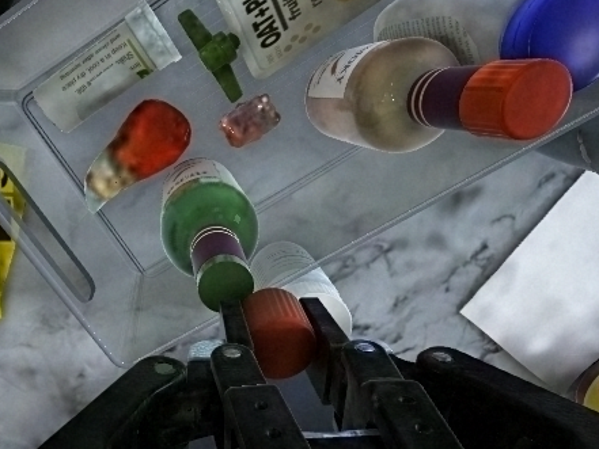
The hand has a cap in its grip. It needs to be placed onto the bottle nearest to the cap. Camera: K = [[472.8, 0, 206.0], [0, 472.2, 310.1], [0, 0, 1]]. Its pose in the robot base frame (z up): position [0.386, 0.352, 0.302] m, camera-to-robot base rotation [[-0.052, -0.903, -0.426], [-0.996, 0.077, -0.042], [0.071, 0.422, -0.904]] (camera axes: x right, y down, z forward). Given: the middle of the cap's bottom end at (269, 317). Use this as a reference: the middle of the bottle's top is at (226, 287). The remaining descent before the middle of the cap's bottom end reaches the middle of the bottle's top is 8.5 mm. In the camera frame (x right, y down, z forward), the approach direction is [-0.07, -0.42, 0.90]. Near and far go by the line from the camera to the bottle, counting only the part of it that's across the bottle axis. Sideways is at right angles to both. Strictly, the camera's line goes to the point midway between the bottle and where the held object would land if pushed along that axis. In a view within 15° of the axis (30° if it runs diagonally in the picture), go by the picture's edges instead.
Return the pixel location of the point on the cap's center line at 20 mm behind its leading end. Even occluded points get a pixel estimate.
(280, 348)

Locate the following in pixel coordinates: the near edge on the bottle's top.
(216, 262)

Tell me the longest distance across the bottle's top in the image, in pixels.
57 px

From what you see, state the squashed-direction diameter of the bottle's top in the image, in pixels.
52 px

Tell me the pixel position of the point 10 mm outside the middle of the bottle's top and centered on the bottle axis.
(229, 298)

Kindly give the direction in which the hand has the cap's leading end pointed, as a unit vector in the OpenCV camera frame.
[-0.06, -0.47, 0.88]

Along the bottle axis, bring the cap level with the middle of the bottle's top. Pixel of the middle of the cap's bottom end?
(264, 307)

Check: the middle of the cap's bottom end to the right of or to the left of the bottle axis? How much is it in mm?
Right, 10.8 mm

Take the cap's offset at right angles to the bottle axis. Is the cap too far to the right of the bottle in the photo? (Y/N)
Y

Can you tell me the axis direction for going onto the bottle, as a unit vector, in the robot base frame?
[0.00, 0.00, -1.00]

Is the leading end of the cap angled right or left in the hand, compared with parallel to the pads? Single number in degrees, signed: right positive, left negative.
0

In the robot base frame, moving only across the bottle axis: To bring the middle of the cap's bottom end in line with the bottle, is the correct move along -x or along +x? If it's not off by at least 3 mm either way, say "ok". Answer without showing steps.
+x

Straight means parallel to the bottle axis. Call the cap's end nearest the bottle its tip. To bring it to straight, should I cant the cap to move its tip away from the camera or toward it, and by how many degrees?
Tip away from the camera, 3°

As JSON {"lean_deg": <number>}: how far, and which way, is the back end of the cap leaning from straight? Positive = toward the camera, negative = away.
{"lean_deg": -3}

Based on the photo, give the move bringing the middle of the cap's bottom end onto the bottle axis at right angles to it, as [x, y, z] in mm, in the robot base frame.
[9.1, 14.1, 0.0]

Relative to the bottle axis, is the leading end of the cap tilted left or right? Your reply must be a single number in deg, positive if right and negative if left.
2

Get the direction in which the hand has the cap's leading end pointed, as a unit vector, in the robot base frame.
[0.06, -0.02, -1.00]

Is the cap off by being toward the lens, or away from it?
Away from the lens, 12.9 mm.

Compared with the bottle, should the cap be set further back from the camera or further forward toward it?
Further forward
